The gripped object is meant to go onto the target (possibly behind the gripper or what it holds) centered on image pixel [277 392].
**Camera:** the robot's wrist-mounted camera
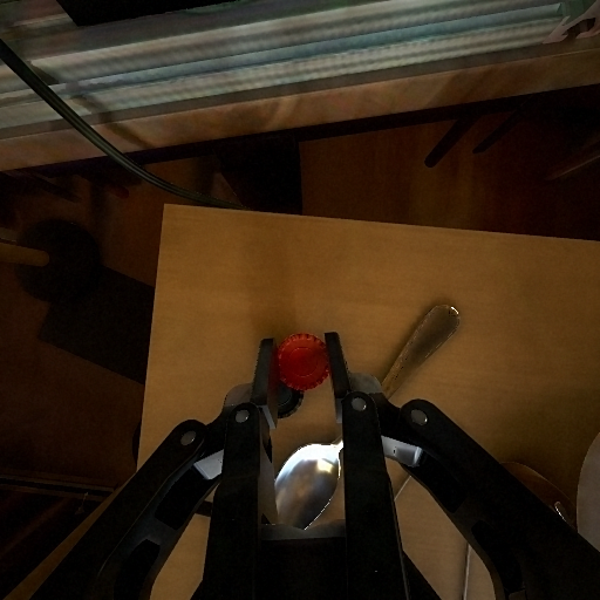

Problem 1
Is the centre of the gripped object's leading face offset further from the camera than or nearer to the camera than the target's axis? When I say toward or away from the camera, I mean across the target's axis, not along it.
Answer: nearer

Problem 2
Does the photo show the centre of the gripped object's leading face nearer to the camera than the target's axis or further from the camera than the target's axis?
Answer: nearer
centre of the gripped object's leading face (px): (303, 359)
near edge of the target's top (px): (283, 366)
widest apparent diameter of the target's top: 54 px
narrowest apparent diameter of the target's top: 52 px
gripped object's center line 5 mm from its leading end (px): (302, 362)
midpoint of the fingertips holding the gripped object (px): (301, 346)
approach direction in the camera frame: [0.03, 0.01, 1.00]
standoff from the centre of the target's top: 3 mm
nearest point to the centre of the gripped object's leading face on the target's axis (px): (276, 395)
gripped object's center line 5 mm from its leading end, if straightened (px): (303, 362)
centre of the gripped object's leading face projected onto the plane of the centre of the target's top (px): (303, 358)
